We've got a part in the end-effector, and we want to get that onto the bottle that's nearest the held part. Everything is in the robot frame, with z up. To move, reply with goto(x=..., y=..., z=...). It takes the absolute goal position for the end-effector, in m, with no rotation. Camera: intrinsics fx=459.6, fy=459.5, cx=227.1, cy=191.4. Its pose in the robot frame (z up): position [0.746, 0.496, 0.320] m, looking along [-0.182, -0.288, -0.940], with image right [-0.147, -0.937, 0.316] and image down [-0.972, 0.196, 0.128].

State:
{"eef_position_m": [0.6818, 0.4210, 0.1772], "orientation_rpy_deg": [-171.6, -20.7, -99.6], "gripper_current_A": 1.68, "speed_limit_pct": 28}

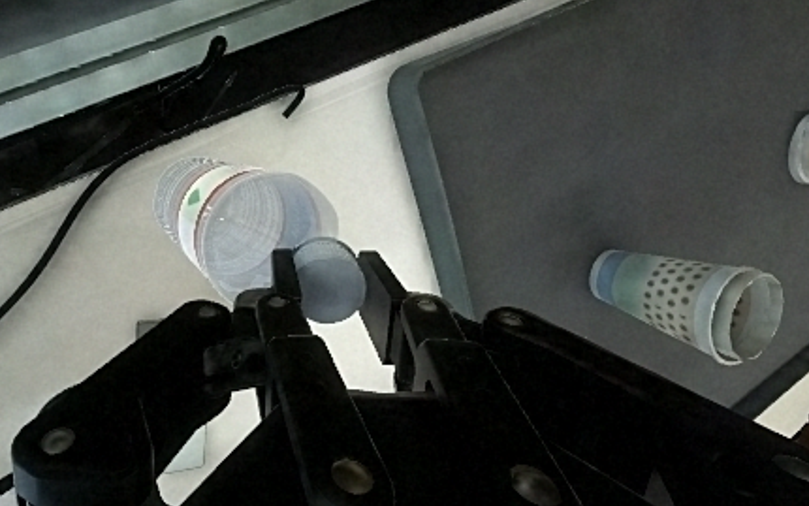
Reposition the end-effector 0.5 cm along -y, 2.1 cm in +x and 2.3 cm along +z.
goto(x=0.7028, y=0.4160, z=0.2002)
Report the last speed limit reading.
28%
